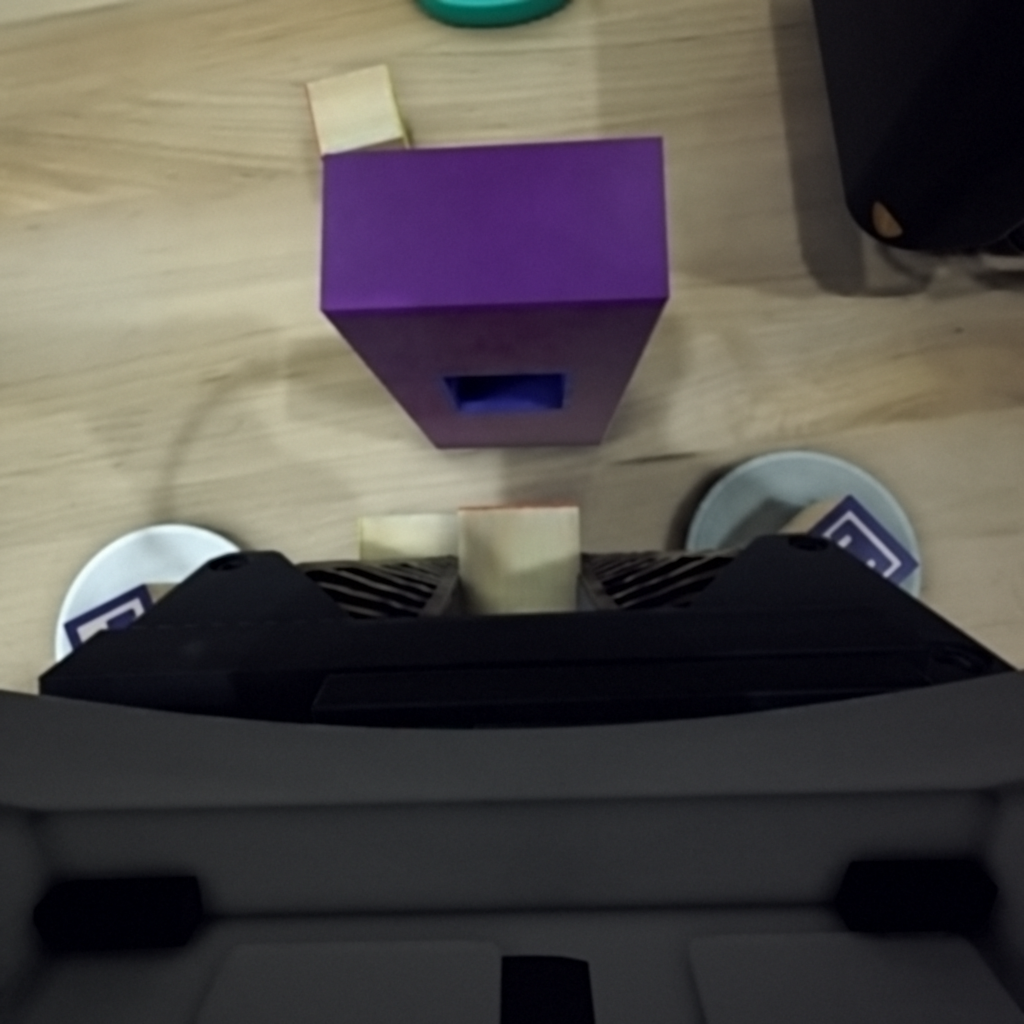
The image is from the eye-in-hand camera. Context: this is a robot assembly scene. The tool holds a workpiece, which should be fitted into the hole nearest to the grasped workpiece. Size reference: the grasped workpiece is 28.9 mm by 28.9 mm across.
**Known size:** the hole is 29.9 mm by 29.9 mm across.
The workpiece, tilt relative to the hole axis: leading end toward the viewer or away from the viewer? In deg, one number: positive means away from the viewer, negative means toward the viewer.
-1

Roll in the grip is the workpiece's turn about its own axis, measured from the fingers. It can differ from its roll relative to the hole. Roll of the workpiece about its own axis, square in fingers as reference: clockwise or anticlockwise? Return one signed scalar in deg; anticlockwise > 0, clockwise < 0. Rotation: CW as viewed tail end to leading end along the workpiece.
-1

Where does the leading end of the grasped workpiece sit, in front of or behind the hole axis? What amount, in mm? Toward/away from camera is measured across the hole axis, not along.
3.3 mm behind

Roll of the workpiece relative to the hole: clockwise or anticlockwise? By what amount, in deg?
2° clockwise

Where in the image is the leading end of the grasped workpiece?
(518, 510)

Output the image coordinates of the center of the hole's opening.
(507, 394)

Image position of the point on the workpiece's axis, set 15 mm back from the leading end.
(519, 567)

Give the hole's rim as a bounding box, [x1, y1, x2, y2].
[442, 373, 566, 411]

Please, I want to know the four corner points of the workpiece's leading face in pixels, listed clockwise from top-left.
(458, 507), (578, 503), (567, 513), (468, 516)

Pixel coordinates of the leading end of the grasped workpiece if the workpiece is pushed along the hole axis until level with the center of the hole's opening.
(516, 398)

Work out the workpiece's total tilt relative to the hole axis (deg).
2
